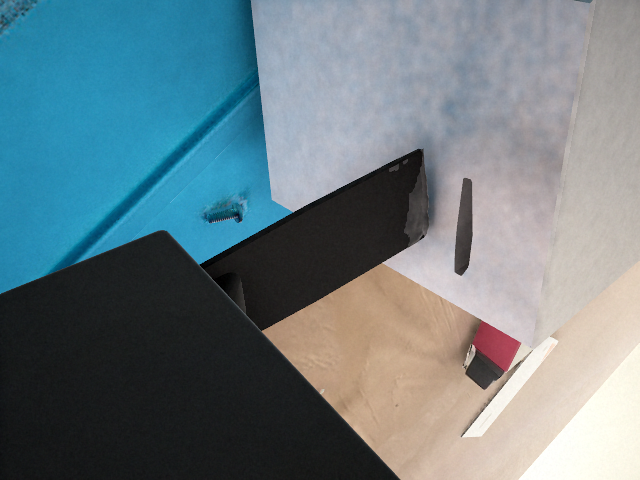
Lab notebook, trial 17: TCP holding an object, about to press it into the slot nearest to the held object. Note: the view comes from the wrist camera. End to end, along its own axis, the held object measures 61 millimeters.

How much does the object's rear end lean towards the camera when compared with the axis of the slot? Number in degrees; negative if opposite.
-1
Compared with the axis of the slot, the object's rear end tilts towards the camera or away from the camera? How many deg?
Away, 1°
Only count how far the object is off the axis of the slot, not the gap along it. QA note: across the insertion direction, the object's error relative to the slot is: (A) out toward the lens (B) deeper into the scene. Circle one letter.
B
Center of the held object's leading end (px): (428, 193)
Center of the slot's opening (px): (464, 229)
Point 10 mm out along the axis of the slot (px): (415, 260)
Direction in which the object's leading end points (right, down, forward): [0.76, -0.41, 0.51]
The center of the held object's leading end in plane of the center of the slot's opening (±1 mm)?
Yes
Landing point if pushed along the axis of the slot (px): (431, 191)
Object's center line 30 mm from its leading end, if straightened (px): (255, 288)
